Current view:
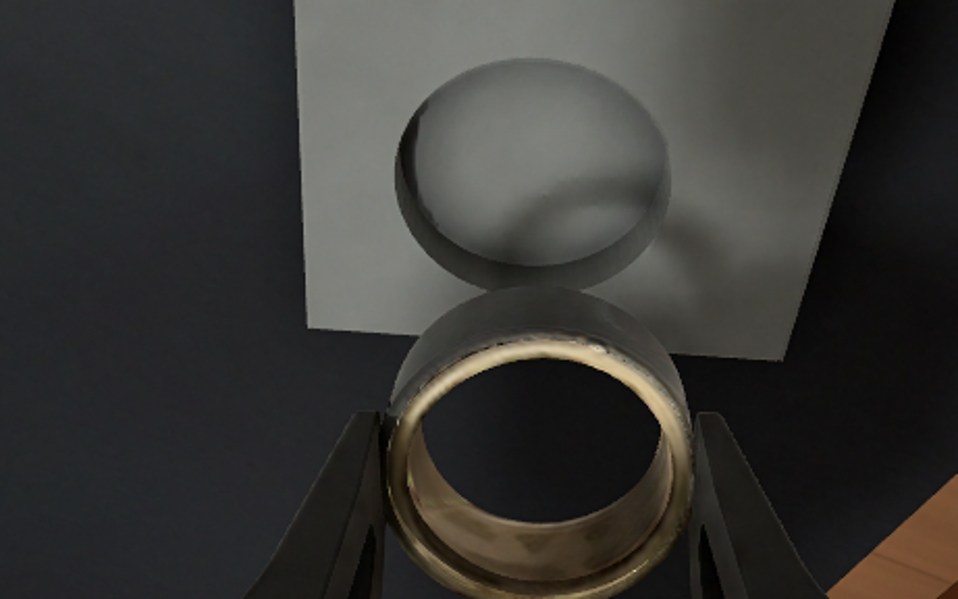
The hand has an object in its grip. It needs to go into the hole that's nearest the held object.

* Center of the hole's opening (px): (533, 186)
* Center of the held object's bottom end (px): (539, 423)
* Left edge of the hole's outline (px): (394, 188)
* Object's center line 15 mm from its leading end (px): (539, 472)
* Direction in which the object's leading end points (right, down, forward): [-0.02, -0.39, 0.92]
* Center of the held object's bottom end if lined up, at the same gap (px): (536, 333)
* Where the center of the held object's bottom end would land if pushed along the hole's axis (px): (536, 270)

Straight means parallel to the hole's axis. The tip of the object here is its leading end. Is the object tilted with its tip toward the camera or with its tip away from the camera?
It's tilted 16° with its tip away from the camera.

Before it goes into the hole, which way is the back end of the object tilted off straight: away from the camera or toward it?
The back end is tilted 16° toward the camera.

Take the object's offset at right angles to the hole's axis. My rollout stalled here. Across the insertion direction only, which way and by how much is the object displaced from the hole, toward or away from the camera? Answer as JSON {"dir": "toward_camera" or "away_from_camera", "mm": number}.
{"dir": "away_from_camera", "mm": 17.5}

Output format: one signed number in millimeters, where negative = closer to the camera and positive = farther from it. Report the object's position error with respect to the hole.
17.5

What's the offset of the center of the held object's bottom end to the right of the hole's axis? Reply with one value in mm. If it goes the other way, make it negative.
0.3
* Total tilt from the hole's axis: 16°
